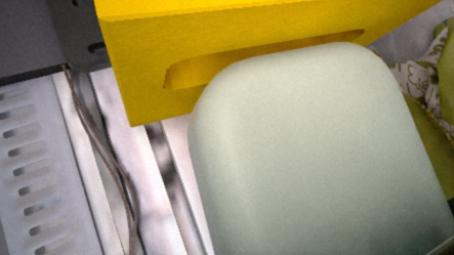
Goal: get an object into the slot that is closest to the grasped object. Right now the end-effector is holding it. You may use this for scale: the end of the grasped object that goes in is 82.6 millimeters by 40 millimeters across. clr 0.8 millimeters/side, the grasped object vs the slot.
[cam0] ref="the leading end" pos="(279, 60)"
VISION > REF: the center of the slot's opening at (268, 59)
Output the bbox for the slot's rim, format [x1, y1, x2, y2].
[161, 26, 374, 93]
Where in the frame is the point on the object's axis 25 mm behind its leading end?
(299, 118)
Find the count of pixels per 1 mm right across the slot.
2.4
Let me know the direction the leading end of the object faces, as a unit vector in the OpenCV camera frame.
[-0.30, -0.93, 0.21]
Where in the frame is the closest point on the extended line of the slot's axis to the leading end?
(270, 64)
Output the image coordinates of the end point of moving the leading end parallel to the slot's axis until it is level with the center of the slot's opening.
(278, 55)
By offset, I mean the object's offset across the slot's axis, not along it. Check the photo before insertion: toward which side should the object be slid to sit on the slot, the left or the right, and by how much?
The left, 4.4 mm
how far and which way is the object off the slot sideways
4.4 mm right
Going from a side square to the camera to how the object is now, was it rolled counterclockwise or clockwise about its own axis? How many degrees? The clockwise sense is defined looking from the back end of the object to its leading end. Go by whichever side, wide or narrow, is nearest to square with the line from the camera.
28.1 degrees clockwise
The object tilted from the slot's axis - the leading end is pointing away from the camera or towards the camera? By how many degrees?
1.4 degrees away
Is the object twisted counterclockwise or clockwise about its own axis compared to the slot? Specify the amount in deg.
0.3 degrees clockwise
